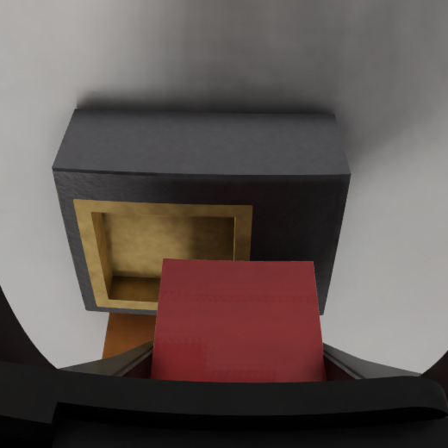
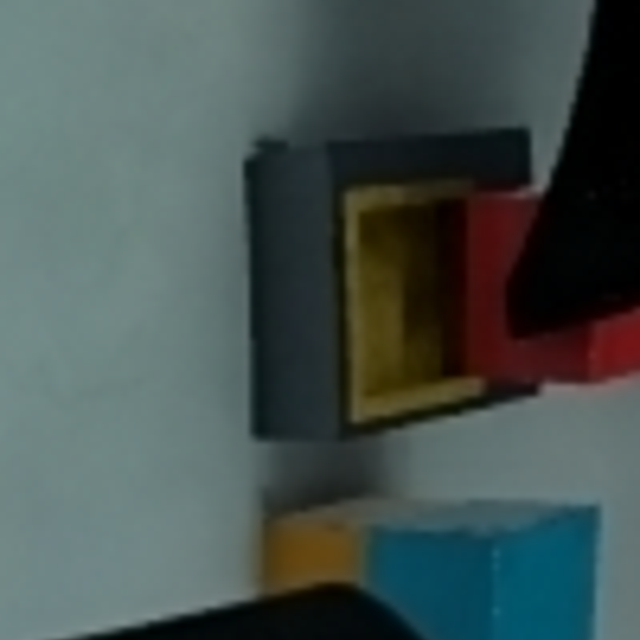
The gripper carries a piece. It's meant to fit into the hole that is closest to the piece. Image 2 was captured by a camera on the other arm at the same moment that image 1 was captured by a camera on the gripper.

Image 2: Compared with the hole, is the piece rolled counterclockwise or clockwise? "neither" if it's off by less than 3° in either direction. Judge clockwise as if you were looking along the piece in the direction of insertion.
neither

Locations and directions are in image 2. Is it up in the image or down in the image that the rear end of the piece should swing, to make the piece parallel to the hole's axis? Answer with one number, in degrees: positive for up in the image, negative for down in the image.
+4

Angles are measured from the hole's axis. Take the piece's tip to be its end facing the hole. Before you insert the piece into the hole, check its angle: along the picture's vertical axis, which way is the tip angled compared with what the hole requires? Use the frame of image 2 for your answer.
Up

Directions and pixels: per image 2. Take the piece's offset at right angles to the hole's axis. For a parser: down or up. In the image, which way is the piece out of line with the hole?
up

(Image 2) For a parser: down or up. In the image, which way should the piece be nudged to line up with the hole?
down

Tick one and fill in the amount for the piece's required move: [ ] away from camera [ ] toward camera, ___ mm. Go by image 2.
Toward camera, 21.3 mm

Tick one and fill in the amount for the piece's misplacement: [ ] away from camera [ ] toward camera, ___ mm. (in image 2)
Away from camera, 21.3 mm

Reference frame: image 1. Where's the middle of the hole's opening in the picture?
(166, 262)

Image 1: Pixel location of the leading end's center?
(236, 300)

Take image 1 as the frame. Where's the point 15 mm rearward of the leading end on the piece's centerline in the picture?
(236, 344)

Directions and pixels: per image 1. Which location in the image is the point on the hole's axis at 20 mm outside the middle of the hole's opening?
(161, 314)

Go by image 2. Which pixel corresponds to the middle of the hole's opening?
(417, 296)

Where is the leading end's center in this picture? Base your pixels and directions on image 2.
(515, 279)

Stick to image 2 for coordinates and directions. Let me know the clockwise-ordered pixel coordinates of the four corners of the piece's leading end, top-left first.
(465, 197), (561, 185), (559, 356), (463, 376)

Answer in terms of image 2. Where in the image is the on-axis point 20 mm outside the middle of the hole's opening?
(478, 291)

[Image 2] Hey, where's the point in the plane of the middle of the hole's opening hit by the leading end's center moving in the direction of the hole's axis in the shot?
(470, 283)

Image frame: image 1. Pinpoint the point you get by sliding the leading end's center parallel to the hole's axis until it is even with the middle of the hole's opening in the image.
(235, 262)

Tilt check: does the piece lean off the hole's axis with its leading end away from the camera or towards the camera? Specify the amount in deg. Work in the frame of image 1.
4° towards

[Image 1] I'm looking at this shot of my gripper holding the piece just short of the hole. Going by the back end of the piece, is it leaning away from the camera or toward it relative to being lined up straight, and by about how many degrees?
Away from the camera, 4°
